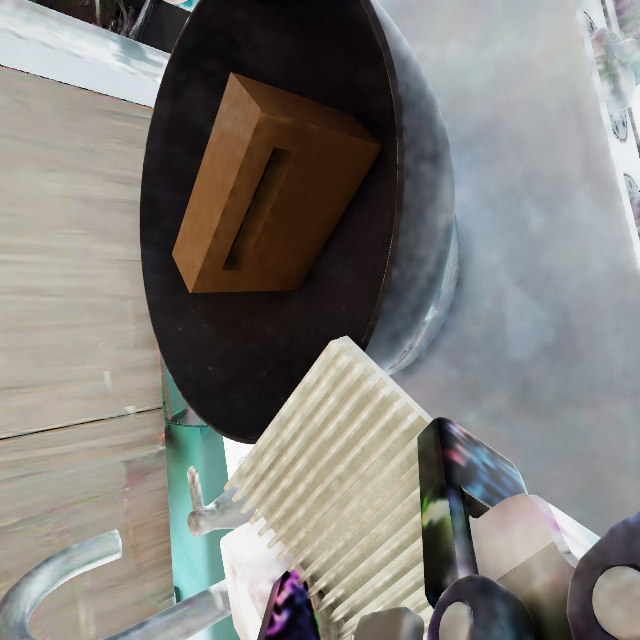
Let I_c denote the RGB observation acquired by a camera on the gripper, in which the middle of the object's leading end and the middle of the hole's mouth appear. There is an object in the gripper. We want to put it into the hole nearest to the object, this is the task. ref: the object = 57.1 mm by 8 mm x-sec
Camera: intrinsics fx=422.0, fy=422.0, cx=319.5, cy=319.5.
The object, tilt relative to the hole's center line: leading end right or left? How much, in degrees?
13° left
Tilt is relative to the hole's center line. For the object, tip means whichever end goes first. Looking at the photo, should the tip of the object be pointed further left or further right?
It should be pointed further right.
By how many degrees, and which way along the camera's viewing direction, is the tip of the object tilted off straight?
7° toward the camera
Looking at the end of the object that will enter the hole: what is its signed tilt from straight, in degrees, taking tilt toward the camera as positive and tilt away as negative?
7°
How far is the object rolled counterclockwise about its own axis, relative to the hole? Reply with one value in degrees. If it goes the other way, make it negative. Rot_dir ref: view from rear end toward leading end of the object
-10
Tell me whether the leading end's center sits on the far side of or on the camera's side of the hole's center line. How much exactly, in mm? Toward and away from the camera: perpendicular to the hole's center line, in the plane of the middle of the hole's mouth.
21 mm to the camera's side
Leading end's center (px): [279, 418]
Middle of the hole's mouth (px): [255, 216]
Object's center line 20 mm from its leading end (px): [332, 478]
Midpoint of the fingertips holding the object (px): [383, 514]
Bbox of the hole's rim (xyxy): [221, 147, 297, 270]
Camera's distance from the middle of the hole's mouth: 17.7 cm
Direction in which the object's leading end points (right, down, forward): [-0.67, -0.66, 0.34]
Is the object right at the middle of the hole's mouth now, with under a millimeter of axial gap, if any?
No
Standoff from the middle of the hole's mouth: 86 mm
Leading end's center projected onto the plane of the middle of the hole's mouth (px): [175, 210]
